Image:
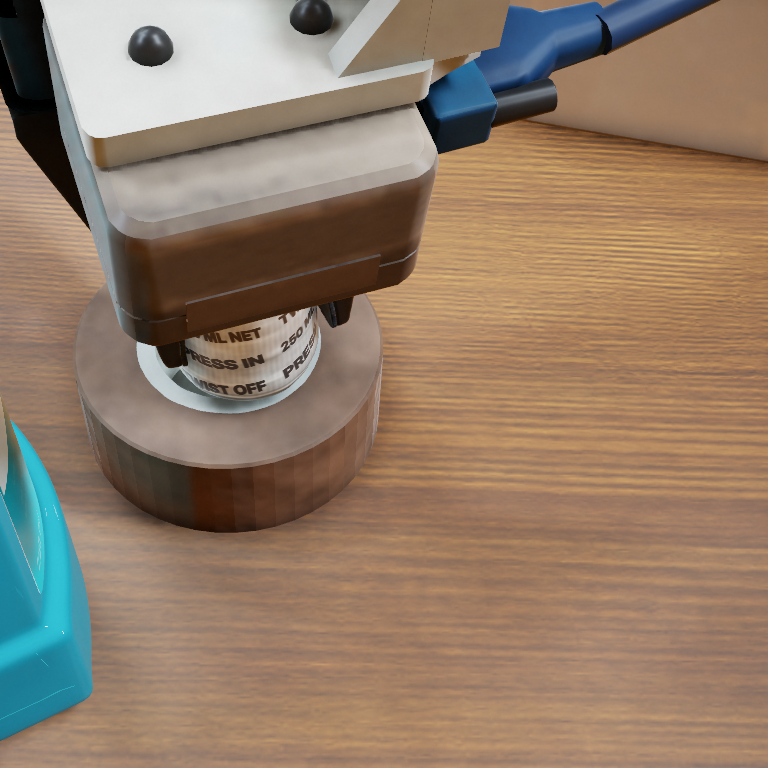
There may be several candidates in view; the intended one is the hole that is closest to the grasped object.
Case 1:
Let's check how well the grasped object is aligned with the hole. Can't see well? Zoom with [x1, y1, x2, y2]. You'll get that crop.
[120, 190, 450, 520]
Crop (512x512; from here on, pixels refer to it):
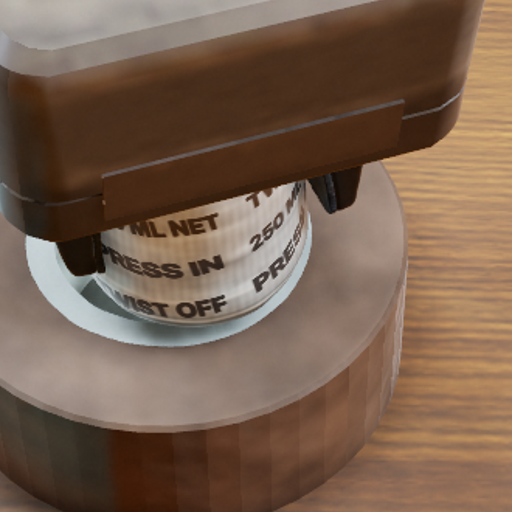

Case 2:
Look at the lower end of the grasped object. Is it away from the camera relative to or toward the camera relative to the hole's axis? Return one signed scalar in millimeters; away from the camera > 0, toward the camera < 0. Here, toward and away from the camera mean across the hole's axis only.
-4.4

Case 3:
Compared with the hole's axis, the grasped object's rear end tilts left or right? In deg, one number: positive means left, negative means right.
+1

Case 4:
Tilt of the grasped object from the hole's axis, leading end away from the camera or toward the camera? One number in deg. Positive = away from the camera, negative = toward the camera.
+6

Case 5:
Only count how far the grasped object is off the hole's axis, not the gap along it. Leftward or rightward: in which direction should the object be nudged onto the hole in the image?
Leftward

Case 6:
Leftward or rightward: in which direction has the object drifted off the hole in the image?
Rightward
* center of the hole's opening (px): (169, 234)
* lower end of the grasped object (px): (195, 241)
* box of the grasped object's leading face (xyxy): [87, 155, 302, 331]
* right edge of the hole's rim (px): (285, 227)
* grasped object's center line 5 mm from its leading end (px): (193, 221)
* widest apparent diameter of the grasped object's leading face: 216 px
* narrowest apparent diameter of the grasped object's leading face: 176 px
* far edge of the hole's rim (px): (164, 150)
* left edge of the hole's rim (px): (53, 240)
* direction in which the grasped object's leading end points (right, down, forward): [-0.04, 0.53, 0.84]
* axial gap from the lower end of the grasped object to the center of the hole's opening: 3.1 mm
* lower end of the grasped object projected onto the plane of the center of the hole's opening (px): (196, 255)
